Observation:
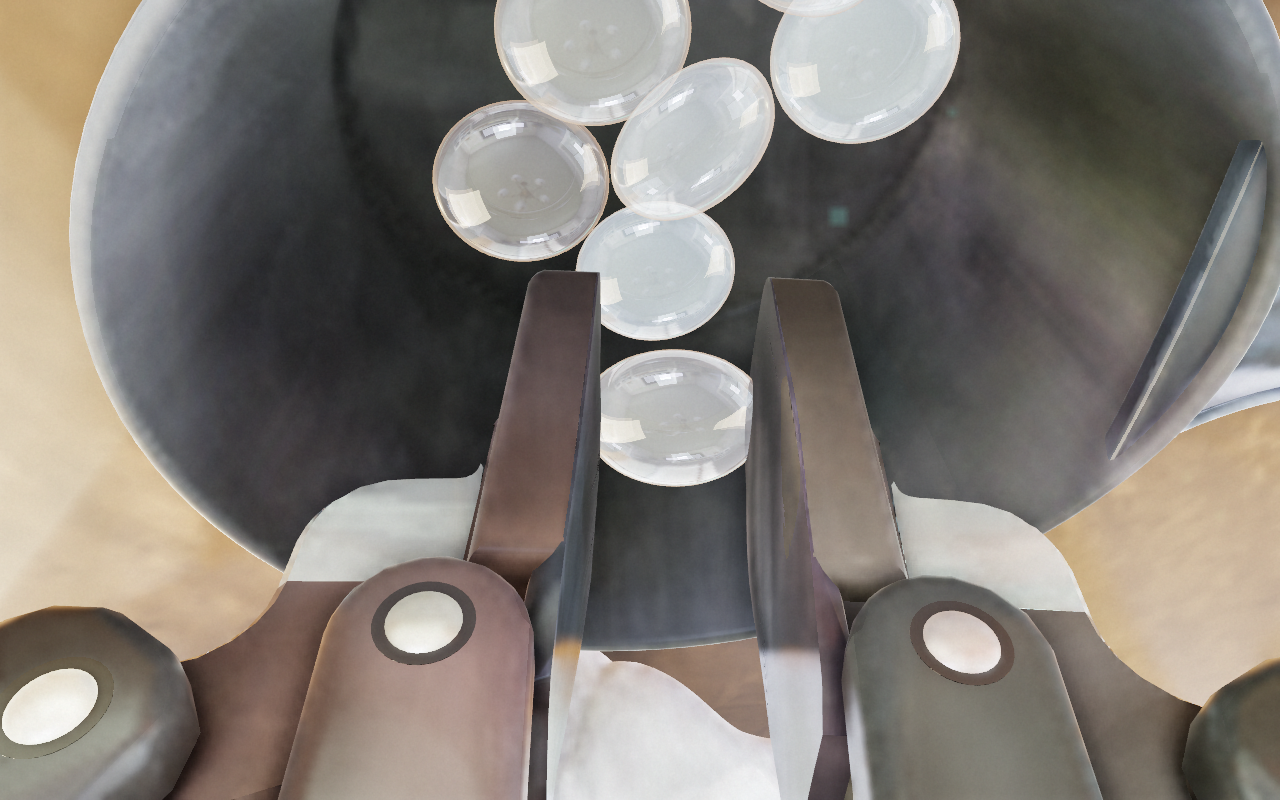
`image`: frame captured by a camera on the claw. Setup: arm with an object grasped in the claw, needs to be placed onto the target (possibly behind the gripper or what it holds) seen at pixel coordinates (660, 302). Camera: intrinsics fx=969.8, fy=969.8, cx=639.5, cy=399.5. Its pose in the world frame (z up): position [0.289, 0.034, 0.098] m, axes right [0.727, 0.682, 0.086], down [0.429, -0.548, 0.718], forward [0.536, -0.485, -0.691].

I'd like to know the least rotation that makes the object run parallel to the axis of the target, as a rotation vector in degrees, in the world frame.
[-11, -1, 0]
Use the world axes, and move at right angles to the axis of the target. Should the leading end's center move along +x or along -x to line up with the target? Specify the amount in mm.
0 mm
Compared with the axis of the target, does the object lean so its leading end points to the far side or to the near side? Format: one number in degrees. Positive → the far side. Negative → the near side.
-7
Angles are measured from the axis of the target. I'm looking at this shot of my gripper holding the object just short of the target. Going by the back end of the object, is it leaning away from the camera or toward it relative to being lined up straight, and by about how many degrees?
Away from the camera, 7°
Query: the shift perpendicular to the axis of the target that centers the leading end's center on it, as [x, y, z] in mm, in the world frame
[-0.1, 0.1, 0.0]
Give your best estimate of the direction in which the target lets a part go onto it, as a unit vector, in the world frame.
[0.00, 0.00, -1.00]
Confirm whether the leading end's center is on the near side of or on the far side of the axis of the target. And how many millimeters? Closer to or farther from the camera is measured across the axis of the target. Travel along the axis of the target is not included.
0 mm
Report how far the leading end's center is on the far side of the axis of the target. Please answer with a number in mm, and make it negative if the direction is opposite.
0
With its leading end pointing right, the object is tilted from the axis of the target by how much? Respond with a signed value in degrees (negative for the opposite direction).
8
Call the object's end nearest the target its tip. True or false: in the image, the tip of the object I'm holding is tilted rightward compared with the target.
True
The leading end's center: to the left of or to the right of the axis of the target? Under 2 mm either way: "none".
none
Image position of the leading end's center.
(674, 392)
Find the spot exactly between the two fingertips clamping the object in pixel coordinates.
(678, 360)
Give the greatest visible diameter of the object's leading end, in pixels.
169
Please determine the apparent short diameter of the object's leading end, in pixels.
100
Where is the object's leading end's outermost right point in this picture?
(759, 388)
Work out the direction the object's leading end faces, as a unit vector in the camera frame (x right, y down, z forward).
[0.03, -0.81, 0.58]
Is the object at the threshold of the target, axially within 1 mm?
No
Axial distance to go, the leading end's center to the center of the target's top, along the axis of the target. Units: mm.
14 mm
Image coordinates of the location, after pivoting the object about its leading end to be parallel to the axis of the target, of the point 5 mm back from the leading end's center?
(679, 427)
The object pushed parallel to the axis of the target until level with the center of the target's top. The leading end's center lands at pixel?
(660, 303)
